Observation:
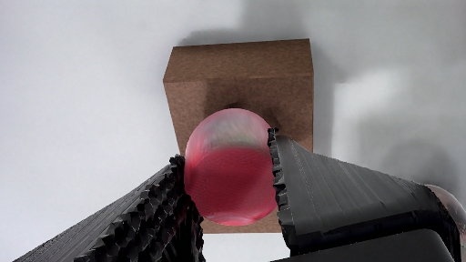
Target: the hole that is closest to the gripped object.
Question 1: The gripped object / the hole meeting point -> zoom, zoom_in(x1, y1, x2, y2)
zoom_in(100, 0, 330, 230)
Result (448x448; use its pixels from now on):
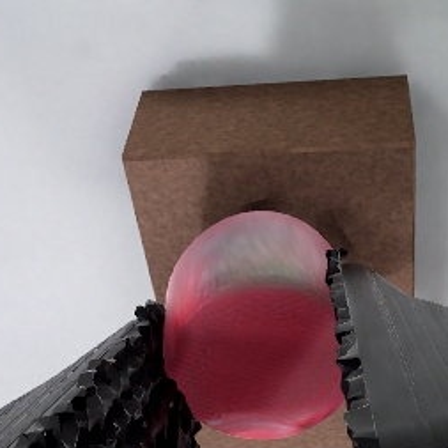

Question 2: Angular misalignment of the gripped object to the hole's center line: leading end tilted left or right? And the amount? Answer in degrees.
left, 8 deg

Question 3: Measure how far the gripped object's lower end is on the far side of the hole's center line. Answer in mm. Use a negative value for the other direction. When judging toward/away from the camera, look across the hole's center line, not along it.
-9

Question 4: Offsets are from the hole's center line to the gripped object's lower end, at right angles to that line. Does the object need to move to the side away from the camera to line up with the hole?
Yes
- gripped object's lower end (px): (256, 300)
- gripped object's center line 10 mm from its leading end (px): (261, 347)
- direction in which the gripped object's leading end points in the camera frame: [-0.07, -0.65, 0.75]
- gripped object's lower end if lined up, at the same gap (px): (271, 342)
